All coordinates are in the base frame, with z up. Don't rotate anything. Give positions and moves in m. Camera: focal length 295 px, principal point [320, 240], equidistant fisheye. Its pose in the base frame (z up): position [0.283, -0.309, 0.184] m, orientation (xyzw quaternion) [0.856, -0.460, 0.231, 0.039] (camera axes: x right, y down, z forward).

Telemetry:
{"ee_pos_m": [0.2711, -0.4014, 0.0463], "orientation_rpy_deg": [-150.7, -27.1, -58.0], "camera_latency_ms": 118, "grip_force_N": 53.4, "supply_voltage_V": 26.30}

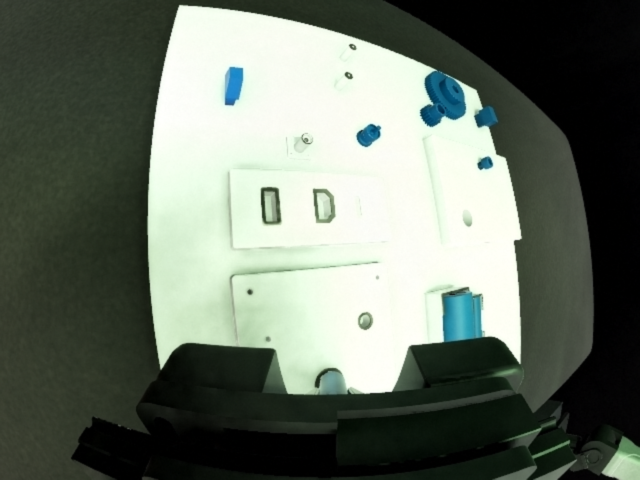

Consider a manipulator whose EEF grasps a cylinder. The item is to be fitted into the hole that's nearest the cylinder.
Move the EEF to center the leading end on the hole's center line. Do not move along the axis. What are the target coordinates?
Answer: [0.2697, -0.4046, 0.0463]
